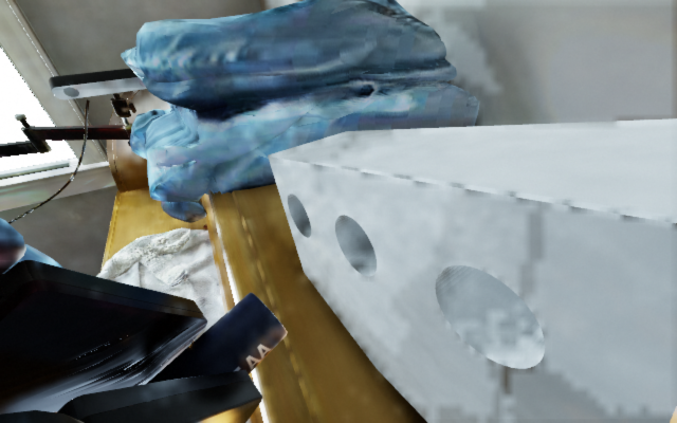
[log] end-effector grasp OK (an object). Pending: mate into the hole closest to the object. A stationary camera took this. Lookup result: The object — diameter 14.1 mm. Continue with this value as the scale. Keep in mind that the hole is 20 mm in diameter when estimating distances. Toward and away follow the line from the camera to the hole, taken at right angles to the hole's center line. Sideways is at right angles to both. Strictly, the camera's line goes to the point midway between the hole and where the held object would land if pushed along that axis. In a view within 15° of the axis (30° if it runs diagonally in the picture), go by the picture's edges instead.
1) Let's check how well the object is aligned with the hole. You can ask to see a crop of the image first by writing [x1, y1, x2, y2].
[190, 130, 460, 400]
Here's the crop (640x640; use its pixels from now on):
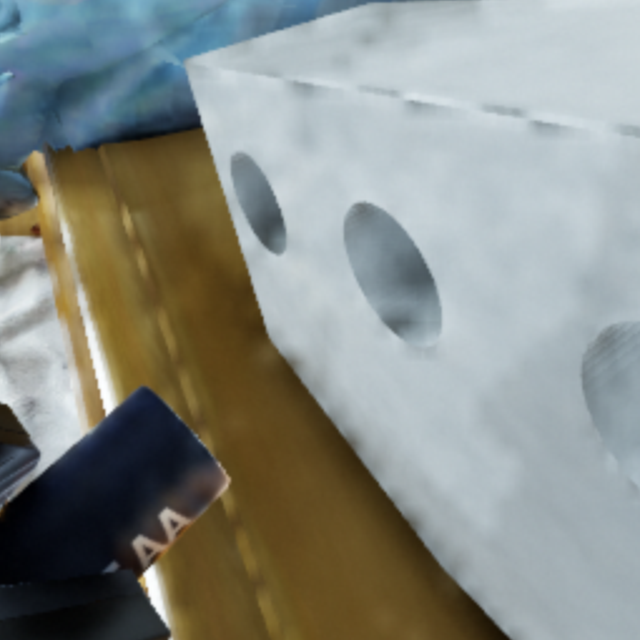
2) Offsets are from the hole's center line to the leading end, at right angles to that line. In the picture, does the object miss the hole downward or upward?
It misses downward in the picture.
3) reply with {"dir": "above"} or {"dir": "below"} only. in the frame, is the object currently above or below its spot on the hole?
{"dir": "below"}
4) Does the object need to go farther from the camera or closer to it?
Closer to the camera, by 1.8 mm.
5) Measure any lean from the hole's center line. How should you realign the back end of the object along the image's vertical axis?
Tilt it up
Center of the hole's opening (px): (388, 275)
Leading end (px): (188, 431)
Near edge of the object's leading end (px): (194, 430)
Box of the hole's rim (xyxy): [343, 201, 442, 347]
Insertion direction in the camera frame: [0.82, -0.37, 0.44]
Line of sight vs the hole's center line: 64.1°
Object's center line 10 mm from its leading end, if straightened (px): (96, 484)
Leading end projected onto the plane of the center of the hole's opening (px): (400, 308)
